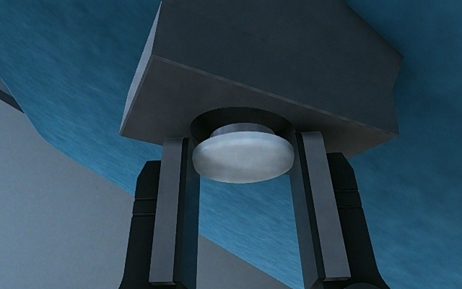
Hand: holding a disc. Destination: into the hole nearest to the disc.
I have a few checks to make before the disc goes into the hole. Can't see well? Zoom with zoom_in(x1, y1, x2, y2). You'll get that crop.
zoom_in(160, 50, 340, 230)
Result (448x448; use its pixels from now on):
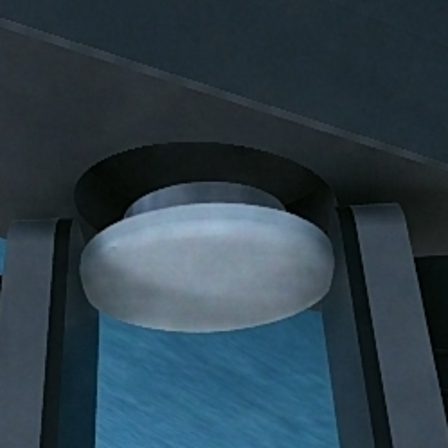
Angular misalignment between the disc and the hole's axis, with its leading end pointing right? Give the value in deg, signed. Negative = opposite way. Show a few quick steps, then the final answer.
Leading end at [204, 222]
10 mm back along its center line: [208, 301]
If it were straight, that would be at [200, 302]
The difference has a component of 8.1 px right
At about 8.91 px/mm, that's 8.1 / 8.91 = 0.9 mm
Its back end leans asin(0.9 / 10) = 5° that way, so its leading end points left
Final answer: -5
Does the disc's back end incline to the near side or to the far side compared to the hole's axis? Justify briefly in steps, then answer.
Leading end at [204, 222]
10 mm back along its center line: [208, 301]
If it were straight, that would be at [200, 302]
The difference has a component of 0.9 px to the near side
At about 3.09 px/mm, that's 0.9 / 3.09 = 0.3 mm
Its back end leans asin(0.3 / 10) = 2° that way, so its leading end points to the far side
Final answer: Near side
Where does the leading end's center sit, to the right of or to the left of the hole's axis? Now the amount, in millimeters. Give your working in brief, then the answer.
Leading end at [204, 222], hole at [204, 209]
Gap along the axis ≈ 1.7 mm
Pushed straight in, it lands at [205, 209]
Its miss has a component of 0.9 px right
Scale that way ≈ 8.48 px/mm
Offset = 0.9 / 8.48 = 0.1 mm
Final answer: Right, 0.1 mm
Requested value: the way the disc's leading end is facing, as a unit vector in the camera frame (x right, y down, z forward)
[-0.03, -0.90, 0.44]
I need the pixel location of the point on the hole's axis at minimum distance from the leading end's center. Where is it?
[203, 222]
